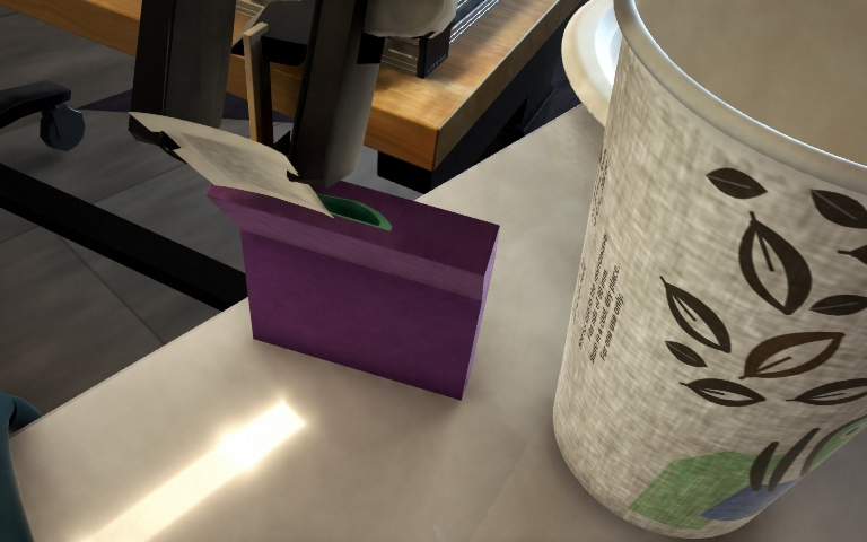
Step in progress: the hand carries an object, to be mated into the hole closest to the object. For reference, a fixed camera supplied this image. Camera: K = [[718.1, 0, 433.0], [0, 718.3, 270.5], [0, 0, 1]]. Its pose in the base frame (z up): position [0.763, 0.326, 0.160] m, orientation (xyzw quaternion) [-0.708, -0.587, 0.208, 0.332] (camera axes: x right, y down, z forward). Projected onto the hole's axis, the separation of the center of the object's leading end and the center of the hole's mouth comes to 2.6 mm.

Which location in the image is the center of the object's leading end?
(275, 199)

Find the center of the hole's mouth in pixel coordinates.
(318, 200)

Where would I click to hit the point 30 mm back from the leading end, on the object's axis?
(224, 147)

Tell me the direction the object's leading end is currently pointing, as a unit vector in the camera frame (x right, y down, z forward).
[0.06, 0.19, 0.98]

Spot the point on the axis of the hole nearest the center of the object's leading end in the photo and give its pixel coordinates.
(316, 195)

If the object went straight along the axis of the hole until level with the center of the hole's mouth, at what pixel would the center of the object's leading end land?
(278, 204)

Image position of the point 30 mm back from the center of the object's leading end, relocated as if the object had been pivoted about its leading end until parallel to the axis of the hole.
(228, 137)

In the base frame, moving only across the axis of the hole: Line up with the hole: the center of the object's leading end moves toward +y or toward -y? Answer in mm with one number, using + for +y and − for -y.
8

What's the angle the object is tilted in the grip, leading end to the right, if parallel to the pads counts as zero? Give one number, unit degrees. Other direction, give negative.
1

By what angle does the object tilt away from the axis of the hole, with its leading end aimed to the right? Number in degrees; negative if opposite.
1

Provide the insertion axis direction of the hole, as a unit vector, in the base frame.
[-0.48, 0.24, -0.84]

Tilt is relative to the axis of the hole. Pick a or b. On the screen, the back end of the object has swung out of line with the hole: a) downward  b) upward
a

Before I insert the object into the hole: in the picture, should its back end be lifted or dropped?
Lifted

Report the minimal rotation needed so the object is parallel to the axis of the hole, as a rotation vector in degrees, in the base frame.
[-2, -3, 0]

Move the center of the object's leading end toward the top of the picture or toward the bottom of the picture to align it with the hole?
Up

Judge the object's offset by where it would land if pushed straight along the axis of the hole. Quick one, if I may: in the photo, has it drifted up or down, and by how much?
Down, 1 mm
